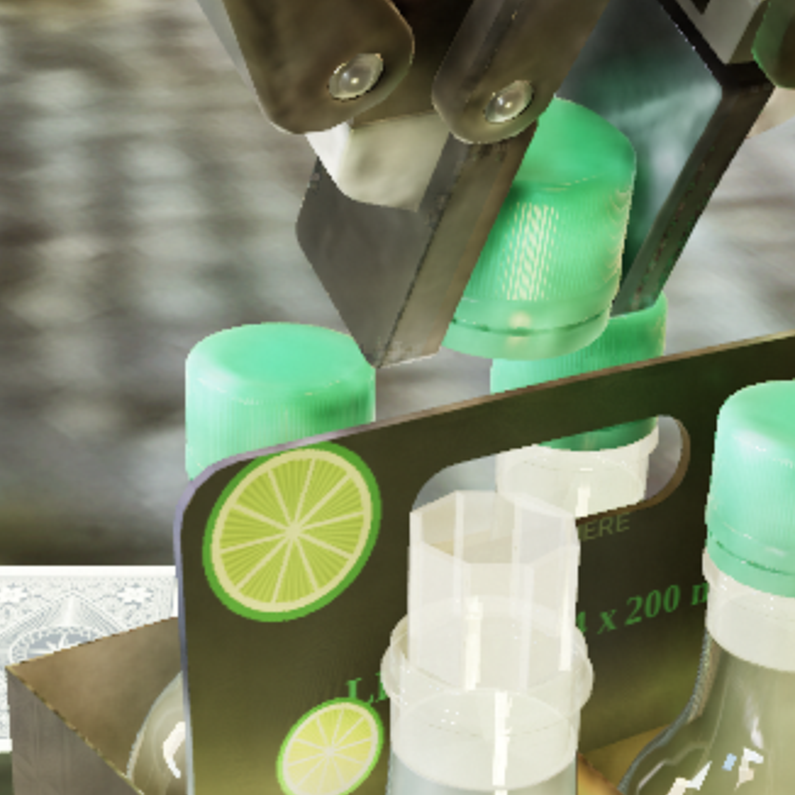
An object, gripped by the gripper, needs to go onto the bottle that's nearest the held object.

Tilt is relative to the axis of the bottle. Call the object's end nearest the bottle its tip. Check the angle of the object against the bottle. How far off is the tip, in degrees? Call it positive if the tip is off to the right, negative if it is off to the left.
-5°

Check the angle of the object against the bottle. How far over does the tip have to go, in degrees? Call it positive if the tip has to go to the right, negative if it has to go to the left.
+5°

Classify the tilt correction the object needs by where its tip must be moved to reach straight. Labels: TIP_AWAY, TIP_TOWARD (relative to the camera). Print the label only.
TIP_TOWARD

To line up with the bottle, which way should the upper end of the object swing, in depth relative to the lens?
Away from the lens

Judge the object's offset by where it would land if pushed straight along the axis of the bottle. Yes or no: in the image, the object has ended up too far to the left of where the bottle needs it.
Yes

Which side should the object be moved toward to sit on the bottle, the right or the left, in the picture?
right

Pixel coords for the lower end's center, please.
(497, 302)

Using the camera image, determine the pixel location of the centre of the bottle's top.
(493, 528)

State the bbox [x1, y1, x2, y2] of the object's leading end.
[385, 247, 608, 361]

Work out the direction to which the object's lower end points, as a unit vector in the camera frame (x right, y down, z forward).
[-0.13, 0.81, 0.57]

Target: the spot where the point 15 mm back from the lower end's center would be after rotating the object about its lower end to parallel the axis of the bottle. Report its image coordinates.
(503, 174)

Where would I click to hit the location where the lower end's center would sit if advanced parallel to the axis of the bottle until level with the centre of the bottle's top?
(487, 521)
